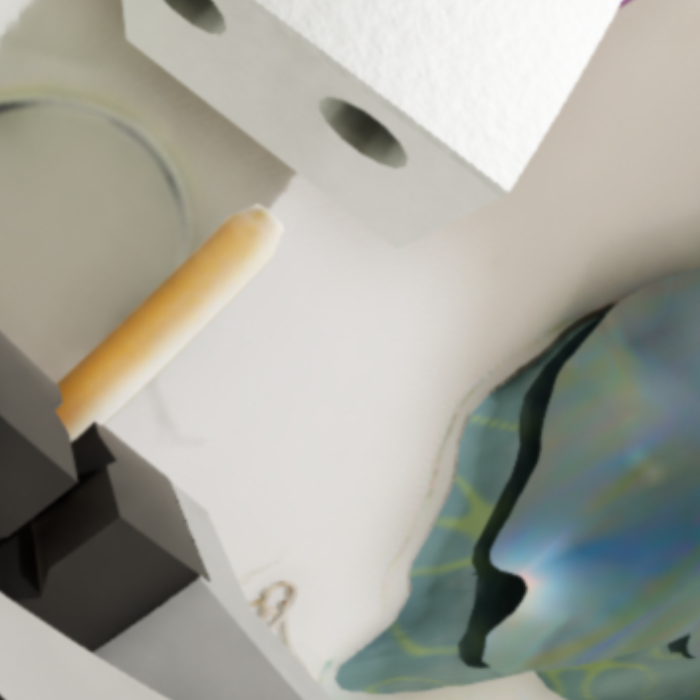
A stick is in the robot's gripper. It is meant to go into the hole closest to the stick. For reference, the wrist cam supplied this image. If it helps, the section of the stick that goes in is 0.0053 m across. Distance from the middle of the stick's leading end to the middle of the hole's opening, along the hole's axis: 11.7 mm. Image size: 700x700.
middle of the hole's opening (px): (362, 133)
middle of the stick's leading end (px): (270, 217)
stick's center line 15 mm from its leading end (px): (144, 343)
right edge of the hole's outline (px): (406, 166)
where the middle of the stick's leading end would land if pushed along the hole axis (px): (350, 114)
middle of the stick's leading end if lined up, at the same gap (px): (285, 234)

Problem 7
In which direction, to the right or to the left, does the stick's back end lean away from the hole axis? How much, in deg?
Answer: 5 degrees left

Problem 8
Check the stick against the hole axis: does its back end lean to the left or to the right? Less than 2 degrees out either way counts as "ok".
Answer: left

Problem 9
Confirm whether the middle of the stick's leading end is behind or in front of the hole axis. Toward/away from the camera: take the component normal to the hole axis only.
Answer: in front

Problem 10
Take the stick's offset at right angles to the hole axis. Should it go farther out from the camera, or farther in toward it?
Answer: Farther out from the camera, 2 mm.
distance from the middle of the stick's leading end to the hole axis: 3 mm
